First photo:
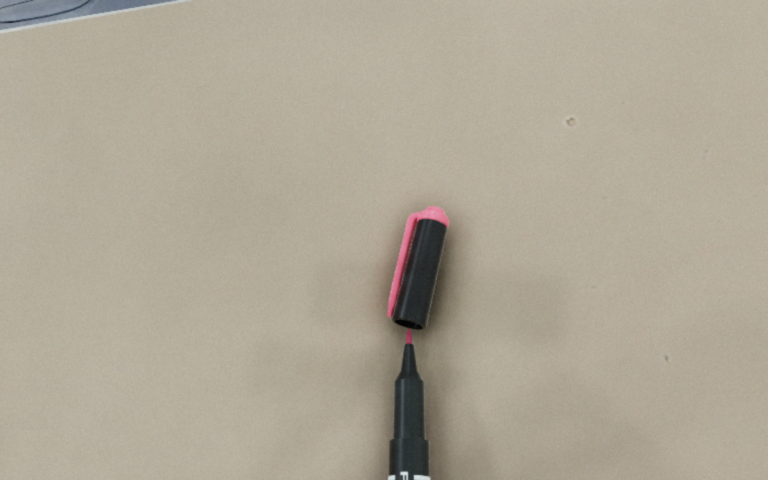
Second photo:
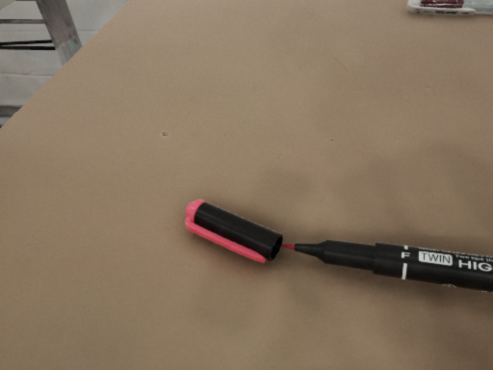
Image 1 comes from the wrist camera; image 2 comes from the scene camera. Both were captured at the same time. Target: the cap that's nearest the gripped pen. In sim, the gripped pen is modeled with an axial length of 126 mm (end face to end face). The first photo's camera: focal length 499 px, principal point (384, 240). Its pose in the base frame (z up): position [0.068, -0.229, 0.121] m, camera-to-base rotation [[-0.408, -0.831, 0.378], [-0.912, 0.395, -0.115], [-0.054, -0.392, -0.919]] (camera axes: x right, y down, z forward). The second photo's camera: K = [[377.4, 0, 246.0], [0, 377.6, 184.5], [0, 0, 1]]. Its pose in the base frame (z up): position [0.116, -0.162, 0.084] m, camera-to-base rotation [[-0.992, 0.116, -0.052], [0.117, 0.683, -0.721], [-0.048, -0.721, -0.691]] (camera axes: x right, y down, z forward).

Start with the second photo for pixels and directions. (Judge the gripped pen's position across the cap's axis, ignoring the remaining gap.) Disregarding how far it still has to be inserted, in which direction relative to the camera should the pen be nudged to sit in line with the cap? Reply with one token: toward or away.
away
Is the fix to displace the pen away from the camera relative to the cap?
Yes
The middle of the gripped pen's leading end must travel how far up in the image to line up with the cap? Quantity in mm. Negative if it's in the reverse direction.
-1.6
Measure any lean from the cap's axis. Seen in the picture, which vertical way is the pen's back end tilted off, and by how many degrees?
Up, 16°
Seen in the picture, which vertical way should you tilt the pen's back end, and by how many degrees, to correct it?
Down, 16°
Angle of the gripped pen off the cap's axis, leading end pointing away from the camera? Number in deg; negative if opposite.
0
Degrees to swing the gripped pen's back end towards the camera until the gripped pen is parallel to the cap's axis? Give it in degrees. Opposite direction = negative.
0
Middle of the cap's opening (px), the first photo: (408, 324)
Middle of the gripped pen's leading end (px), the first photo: (409, 328)
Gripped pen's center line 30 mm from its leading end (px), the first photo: (409, 436)
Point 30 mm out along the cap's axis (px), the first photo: (384, 428)
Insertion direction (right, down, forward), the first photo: [0.24, -0.90, 0.37]
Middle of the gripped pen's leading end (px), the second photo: (281, 245)
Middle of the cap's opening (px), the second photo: (276, 247)
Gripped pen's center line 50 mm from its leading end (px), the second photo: (439, 267)
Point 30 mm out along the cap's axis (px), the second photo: (357, 284)
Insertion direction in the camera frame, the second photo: [-0.85, -0.33, 0.41]
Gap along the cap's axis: 1.7 mm
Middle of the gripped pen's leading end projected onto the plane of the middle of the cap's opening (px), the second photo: (277, 243)
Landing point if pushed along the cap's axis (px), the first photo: (410, 323)
